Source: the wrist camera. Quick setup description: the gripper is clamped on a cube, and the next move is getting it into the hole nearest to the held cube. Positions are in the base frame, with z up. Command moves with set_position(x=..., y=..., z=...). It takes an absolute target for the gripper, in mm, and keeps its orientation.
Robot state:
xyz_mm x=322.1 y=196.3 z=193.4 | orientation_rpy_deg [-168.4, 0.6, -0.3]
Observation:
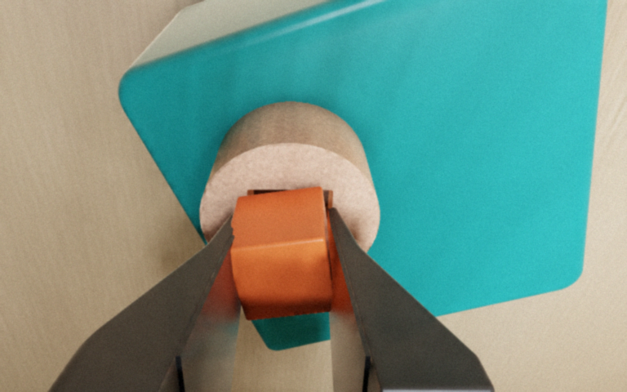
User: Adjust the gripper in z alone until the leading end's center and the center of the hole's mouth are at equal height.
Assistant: set_position(x=322.1, y=196.3, z=190.9)
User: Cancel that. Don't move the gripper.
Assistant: set_position(x=322.1, y=196.3, z=193.4)
